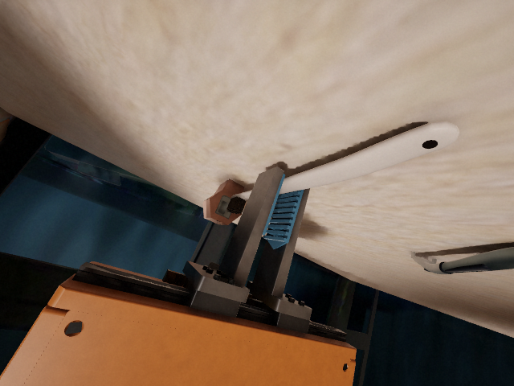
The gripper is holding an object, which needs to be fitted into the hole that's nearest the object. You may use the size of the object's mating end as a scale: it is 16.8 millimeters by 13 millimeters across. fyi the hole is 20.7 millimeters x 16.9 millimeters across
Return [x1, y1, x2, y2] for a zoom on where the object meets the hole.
[180, 150, 280, 250]
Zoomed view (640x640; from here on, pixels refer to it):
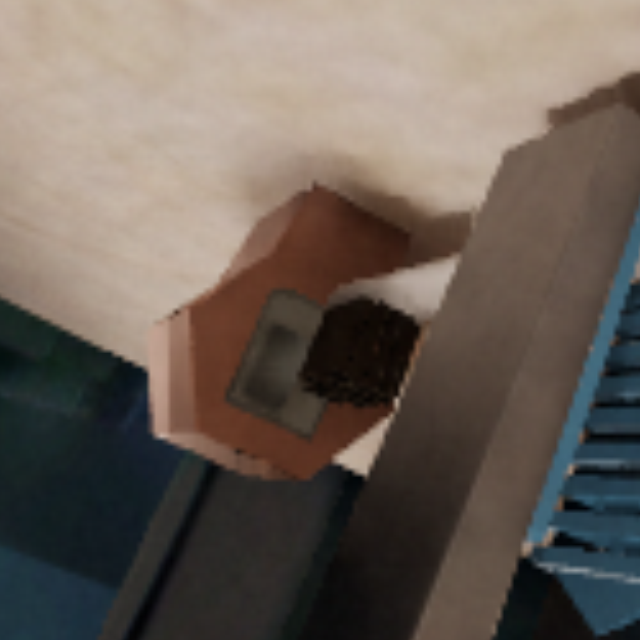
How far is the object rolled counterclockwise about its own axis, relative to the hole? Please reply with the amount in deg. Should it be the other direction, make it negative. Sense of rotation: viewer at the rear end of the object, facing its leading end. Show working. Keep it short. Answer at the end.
Across its leading end, its midline runs from [317, 398] to [352, 308]
Matched to the hole, that would run from [315, 398] to [353, 309]
So it's rolled about 2° counterclockwise
=> +2
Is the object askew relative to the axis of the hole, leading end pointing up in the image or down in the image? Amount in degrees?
down, 1°
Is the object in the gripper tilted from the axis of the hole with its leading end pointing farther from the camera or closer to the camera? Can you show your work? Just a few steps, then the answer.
Leading end at [334, 352]
20 mm back along its center line: [388, 338]
If it were straight, that would be at [373, 344]
The difference has a component of 15.3 px farther from the camera
At about 6.27 px/mm, that's 15.3 / 6.27 = 2.4 mm
Its rear end leans asin(2.4 / 20) = 7° that way, so its leading end points closer to the camera
=> closer
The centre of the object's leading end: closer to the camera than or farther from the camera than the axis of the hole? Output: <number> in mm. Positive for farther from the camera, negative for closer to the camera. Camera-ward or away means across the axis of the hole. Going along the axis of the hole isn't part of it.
+1.5
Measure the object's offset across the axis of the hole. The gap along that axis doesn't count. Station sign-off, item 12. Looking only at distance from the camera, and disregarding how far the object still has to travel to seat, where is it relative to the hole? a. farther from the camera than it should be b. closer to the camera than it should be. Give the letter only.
a
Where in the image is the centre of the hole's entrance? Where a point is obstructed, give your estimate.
[294, 361]
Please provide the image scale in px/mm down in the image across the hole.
5.6
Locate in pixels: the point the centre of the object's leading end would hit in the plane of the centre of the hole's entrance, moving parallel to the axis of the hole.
[302, 359]
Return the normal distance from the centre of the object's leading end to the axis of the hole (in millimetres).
1.5 mm
